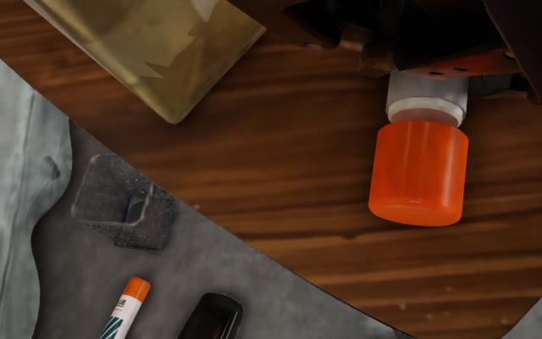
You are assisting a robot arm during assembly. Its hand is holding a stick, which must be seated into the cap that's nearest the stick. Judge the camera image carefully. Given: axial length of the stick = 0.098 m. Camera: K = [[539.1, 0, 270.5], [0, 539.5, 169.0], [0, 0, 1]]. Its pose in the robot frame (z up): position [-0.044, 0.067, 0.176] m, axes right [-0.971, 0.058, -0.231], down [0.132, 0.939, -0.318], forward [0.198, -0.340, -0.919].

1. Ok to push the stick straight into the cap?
Yes. It's lined up and straight, so guide it straight in.
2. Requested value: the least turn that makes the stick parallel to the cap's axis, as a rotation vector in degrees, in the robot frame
[-1, 0, 0]
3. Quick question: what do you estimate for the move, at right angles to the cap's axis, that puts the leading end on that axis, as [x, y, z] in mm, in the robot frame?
[0.1, 0.0, 0.0]
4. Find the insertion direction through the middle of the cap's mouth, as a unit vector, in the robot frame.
[0.24, 0.97, 0.00]
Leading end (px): (423, 122)
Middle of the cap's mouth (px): (421, 137)
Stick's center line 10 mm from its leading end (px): (426, 94)
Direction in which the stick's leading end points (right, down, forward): [-0.18, 0.94, -0.29]
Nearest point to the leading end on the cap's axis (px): (423, 122)
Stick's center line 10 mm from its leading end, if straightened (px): (426, 93)
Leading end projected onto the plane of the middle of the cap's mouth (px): (422, 137)
